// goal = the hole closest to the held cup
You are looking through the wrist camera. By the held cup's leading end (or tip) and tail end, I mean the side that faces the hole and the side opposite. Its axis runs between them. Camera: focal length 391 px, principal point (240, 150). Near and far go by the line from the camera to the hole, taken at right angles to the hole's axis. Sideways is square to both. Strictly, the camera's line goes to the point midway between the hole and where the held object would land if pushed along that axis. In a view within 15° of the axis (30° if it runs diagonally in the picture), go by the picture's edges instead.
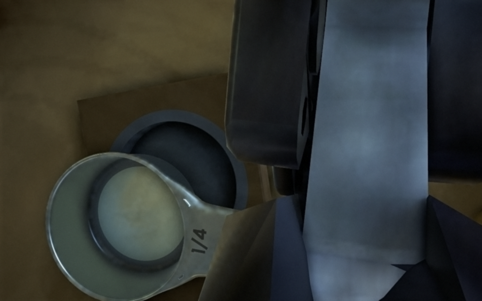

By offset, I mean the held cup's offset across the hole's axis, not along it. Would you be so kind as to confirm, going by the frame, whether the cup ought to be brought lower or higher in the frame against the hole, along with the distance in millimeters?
Higher, 4.7 mm
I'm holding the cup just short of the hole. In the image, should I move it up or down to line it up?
up
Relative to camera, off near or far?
Far
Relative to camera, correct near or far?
Near
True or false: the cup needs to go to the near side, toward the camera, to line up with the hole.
True
